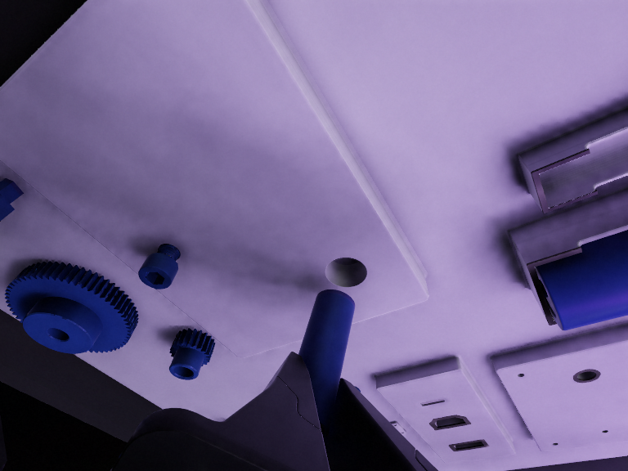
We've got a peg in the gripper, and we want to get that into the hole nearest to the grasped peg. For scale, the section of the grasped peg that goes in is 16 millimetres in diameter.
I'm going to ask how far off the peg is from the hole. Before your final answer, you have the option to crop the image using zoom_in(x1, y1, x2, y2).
zoom_in(250, 230, 430, 410)
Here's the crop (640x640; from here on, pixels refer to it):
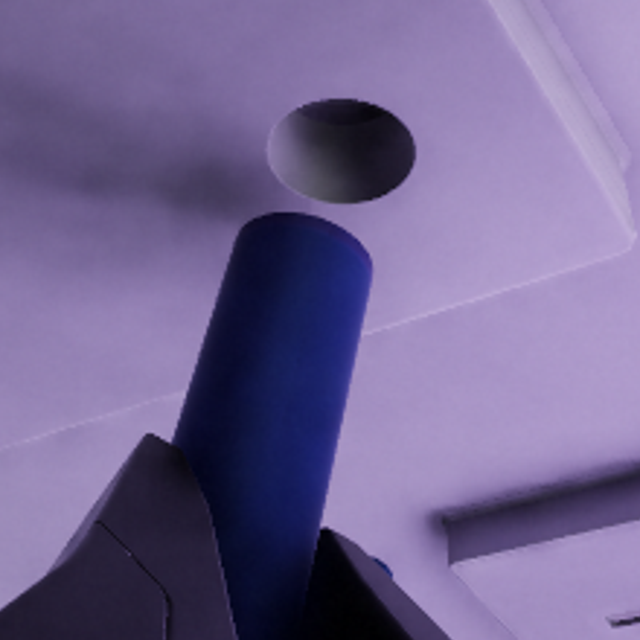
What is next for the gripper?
Swing the peg's back end 10° right and 2° to the near side, pivoting on its leading end. Move the peg 3.8 mm right and 6.3 mm to the near side. Then push it straight in.
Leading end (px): (304, 257)
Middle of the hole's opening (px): (340, 154)
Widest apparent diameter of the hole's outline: 146 px
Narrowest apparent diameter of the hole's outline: 104 px
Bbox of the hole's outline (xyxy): [268, 99, 414, 204]
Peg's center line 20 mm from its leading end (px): (263, 409)
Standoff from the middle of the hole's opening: 10.2 mm
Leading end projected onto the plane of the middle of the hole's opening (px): (306, 190)
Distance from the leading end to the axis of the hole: 7.4 mm
